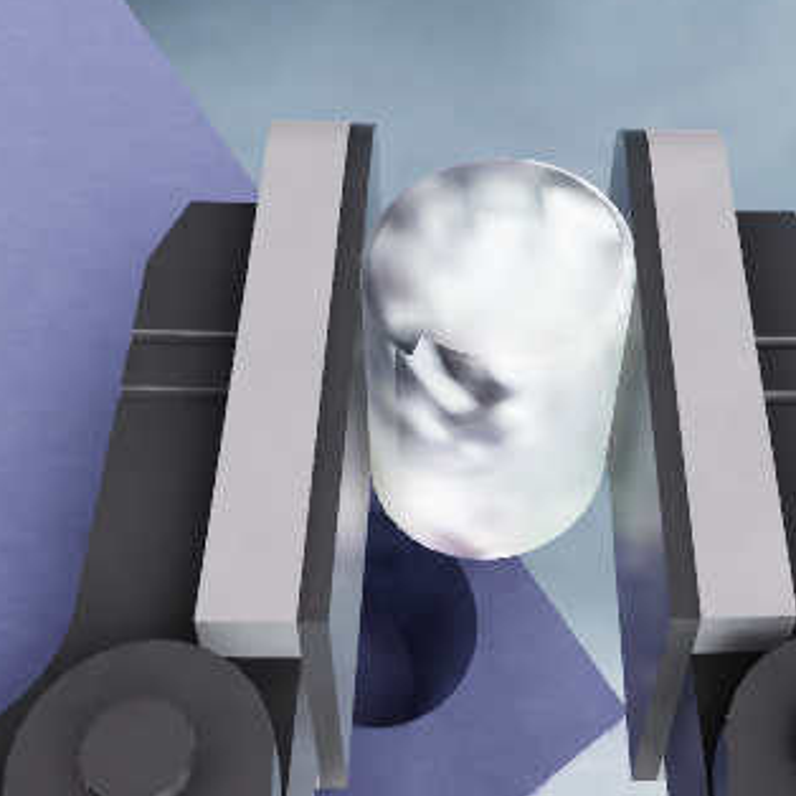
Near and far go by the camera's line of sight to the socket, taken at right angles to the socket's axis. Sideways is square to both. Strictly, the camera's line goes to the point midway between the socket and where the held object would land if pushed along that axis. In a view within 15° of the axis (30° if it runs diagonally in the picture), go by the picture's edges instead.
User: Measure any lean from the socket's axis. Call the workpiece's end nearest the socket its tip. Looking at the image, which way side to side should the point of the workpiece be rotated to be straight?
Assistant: Left
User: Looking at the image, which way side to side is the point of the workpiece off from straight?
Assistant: Right
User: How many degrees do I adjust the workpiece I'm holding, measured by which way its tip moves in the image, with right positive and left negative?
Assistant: -19°
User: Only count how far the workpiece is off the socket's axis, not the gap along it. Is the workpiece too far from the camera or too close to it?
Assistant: Too far from the camera, by 2.3 mm.
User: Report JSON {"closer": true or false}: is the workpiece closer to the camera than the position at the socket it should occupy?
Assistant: {"closer": false}
